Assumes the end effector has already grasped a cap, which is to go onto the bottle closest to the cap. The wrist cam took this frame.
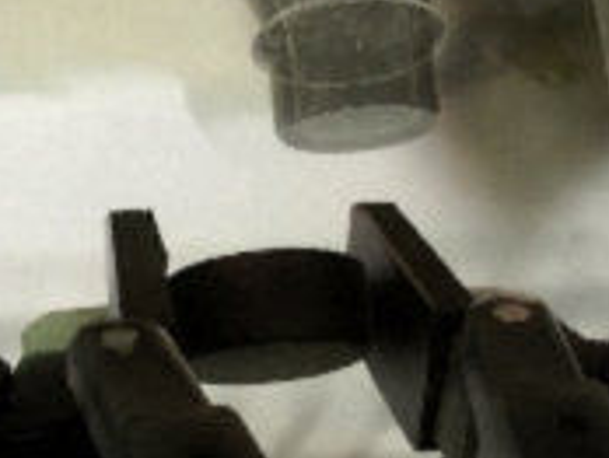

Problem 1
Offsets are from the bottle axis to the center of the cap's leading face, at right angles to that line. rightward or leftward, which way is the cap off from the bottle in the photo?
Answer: leftward
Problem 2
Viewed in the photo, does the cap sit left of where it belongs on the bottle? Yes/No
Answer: Yes
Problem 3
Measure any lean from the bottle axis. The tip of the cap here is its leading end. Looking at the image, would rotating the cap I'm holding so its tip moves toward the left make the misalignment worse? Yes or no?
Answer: Yes
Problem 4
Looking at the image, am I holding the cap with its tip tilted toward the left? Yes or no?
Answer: Yes
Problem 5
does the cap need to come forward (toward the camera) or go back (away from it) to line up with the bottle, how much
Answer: forward, 7 mm
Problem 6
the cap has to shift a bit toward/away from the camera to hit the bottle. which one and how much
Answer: toward, 7 mm
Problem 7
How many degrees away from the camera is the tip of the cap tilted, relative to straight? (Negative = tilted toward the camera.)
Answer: 7°
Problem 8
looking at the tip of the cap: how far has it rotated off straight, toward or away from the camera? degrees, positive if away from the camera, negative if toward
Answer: +7°
